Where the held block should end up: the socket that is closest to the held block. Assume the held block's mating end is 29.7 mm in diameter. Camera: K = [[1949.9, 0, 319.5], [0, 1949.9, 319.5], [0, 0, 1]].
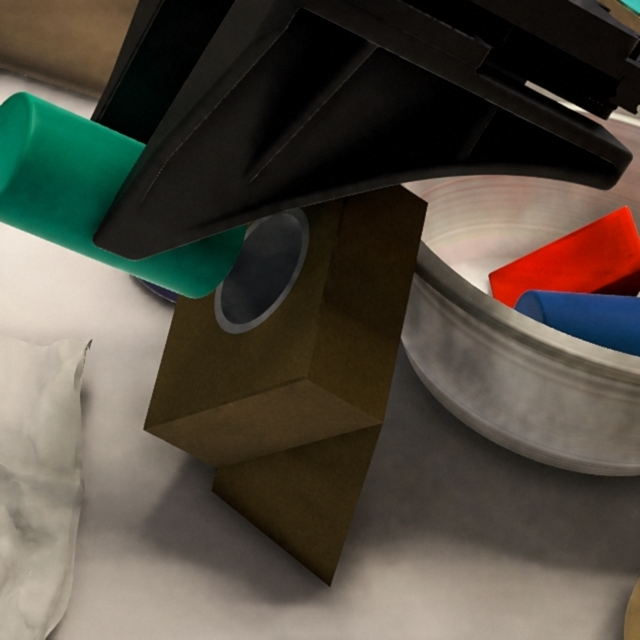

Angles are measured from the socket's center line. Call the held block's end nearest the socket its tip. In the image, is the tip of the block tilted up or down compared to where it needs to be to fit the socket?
up
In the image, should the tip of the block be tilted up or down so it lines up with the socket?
down
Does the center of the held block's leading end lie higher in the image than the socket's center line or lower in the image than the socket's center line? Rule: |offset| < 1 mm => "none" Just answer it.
none
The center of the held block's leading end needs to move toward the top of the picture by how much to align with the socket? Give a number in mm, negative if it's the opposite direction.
+0.2
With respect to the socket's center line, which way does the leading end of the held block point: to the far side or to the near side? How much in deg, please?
0°
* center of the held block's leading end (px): (214, 242)
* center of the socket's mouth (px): (260, 268)
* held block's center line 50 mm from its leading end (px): (35, 166)
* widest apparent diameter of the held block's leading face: 122 px
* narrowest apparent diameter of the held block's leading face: 56 px
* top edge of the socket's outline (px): (292, 215)
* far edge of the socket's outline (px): (235, 253)
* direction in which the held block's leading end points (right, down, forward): [0.79, 0.32, 0.52]
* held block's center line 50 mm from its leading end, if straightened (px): (48, 143)
